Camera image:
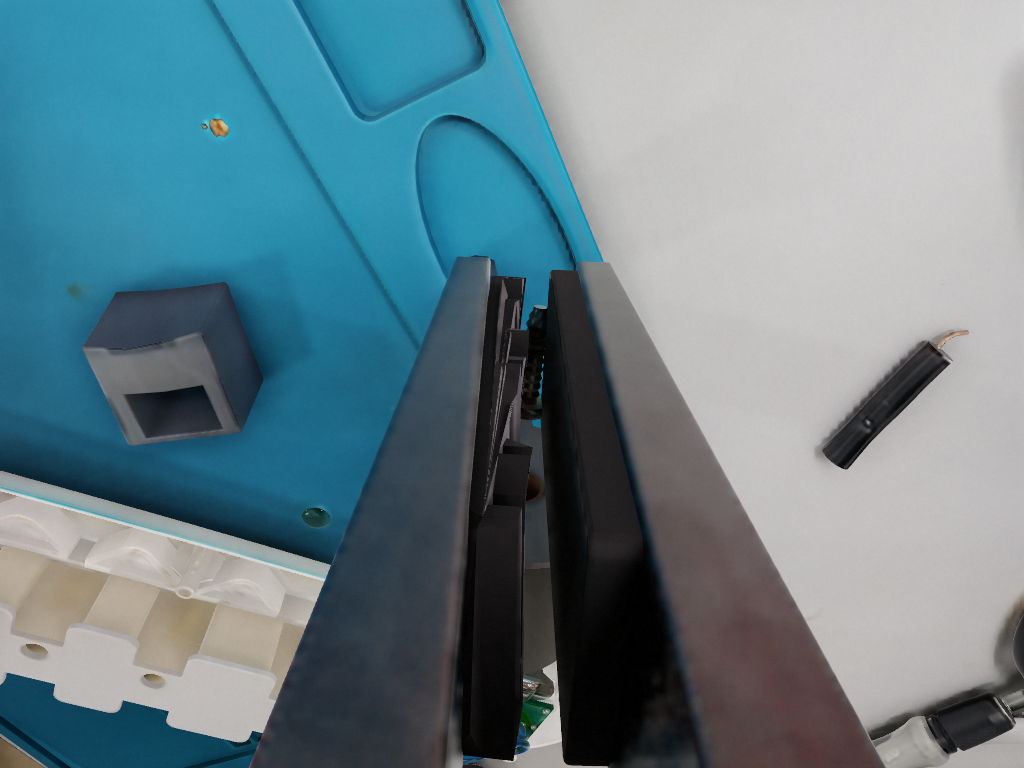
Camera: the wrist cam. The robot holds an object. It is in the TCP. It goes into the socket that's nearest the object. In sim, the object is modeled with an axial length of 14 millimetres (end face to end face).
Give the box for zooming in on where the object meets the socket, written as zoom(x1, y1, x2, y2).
zoom(360, 240, 700, 580)
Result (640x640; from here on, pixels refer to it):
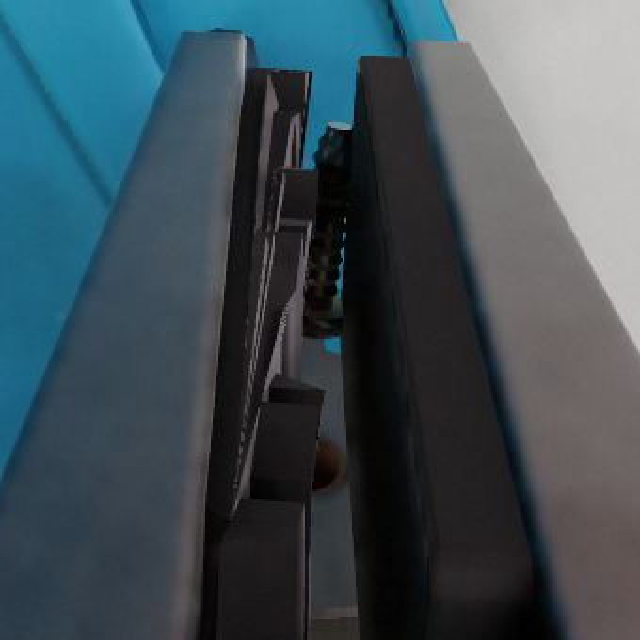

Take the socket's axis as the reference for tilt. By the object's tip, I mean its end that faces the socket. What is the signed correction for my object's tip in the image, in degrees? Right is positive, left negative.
-2°

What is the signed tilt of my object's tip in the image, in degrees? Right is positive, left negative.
2°

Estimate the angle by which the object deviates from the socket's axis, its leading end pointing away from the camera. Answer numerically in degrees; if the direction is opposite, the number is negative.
-11

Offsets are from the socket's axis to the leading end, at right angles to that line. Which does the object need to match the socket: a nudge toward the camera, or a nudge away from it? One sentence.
It needs a nudge toward the camera.

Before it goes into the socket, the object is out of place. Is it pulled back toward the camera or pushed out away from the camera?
Pushed out

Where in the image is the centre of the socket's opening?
[290, 459]

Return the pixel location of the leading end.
[310, 330]

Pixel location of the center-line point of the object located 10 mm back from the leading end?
[334, 183]

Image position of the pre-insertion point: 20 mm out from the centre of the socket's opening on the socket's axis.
[342, 201]

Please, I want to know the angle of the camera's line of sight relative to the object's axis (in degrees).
65°

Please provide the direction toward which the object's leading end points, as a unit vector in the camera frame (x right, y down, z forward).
[-0.14, 0.91, 0.39]

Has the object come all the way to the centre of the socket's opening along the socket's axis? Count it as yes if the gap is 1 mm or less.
no

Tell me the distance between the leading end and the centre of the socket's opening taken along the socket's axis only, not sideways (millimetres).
8.8 mm

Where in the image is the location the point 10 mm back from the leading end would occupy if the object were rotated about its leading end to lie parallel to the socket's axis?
[336, 196]

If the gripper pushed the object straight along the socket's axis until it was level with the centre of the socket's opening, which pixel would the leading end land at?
[289, 434]
